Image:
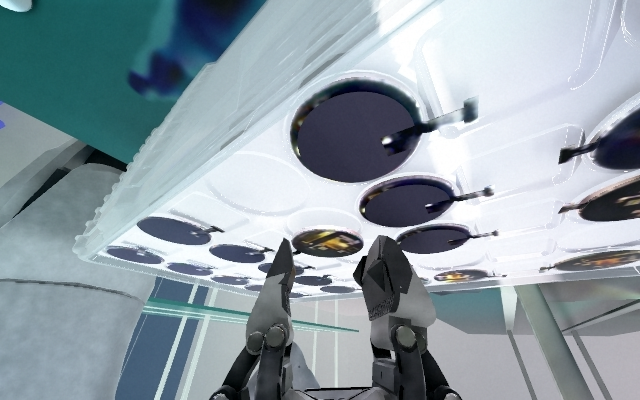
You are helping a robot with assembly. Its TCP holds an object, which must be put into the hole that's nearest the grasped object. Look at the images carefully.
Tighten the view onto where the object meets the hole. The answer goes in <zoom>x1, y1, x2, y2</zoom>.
<zoom>260, 110, 430, 280</zoom>
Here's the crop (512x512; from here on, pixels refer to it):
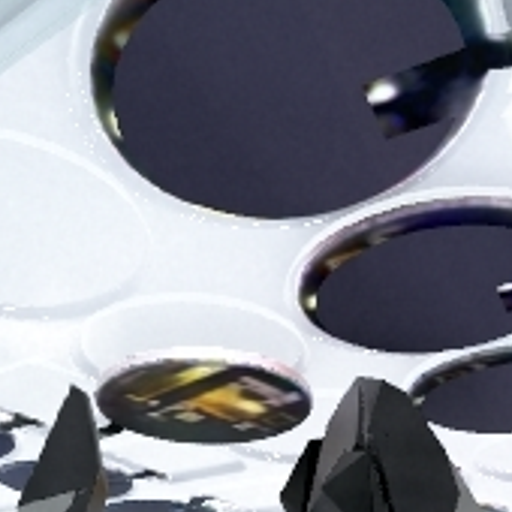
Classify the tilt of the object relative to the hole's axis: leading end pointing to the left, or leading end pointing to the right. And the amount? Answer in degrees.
0°
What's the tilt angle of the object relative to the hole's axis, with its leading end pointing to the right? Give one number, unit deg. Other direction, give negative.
0
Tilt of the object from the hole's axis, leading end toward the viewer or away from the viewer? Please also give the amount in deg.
0°
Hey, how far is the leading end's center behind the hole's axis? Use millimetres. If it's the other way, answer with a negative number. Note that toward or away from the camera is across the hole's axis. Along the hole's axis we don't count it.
+5.6
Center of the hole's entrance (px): x=189, y=362
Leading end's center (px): x=203, y=395
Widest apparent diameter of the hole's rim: 235 px
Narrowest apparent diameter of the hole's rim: 103 px
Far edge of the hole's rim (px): x=189, y=407
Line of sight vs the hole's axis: 64°
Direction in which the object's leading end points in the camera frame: [0.04, -0.83, 0.56]
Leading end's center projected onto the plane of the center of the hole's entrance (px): x=203, y=374
